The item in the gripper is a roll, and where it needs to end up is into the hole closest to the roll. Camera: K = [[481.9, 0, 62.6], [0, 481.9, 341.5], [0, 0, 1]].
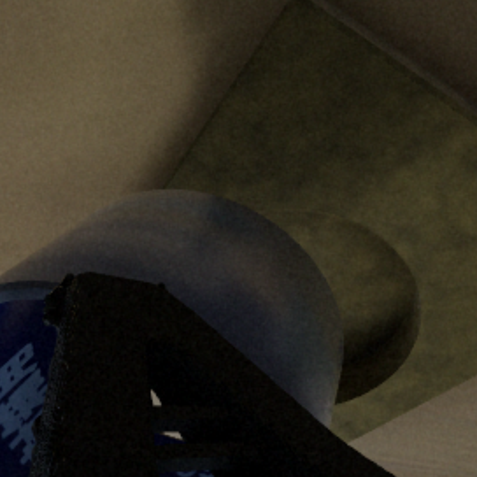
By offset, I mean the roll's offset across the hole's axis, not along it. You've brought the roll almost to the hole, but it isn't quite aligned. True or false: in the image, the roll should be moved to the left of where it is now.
False

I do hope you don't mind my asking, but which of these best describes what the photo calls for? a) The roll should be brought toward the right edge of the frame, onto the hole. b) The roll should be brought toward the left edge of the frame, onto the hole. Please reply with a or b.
a

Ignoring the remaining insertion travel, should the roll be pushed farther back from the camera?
Yes.

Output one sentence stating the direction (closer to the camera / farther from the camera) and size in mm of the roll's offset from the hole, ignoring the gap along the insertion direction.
The roll is 17.6 mm closer to the camera.

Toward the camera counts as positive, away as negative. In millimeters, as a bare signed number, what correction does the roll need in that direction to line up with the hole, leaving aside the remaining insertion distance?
-17.6

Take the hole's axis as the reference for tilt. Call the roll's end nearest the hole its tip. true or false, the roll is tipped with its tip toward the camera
false

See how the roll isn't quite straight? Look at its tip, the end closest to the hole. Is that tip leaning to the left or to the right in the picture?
Right
